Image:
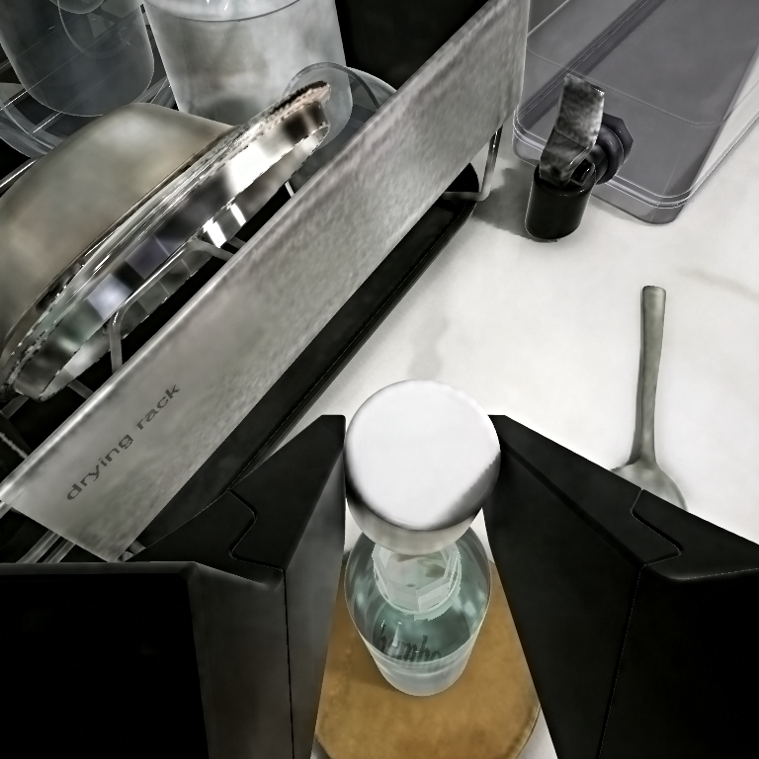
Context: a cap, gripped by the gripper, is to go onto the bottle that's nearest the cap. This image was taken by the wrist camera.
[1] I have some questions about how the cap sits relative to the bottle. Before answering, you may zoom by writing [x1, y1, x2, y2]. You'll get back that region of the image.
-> [290, 390, 550, 650]
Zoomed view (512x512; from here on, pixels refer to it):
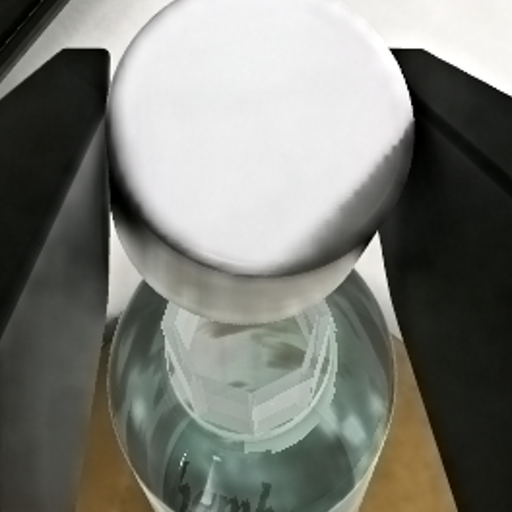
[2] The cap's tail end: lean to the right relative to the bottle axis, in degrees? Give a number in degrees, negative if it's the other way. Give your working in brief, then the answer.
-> Leading end at (241, 189)
20 mm back along its center line: (259, 120)
If it were straight, that would be at (236, 95)
The difference has a component of 21.7 px to the right
At about 13.74 px/mm, that's 21.7 / 13.74 = 1.6 mm
Its tail end leans asin(1.6 / 20) = 5° that way, so its leading end points to the left
Answer: 5
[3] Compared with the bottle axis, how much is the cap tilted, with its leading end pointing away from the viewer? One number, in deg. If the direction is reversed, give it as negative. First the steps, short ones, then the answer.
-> If it were straight, the cap would be seen about 20° from end-on
It's seen about 15° from end-on
Its tail end leans 20 - 15 = 5° toward the viewer, so its leading end points away from the viewer
Answer: 5
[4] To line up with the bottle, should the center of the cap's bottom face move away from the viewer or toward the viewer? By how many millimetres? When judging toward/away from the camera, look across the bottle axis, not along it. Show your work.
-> Leading end at (241, 189), bottle at (246, 318)
Gap along the axis ≈ 29.5 mm
Pushed straight on, it lands at (247, 284)
Its miss has a component of 34.3 px away from the viewer
Scale that way ≈ 9.39 px/mm
Offset = 34.3 / 9.39 = 3.7 mm
Answer: 3.7 mm toward
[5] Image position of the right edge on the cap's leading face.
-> (373, 184)
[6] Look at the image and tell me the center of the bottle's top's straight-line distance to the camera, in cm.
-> 13.9 cm
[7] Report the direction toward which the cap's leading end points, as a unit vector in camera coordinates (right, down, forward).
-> [-0.02, 0.40, 0.92]
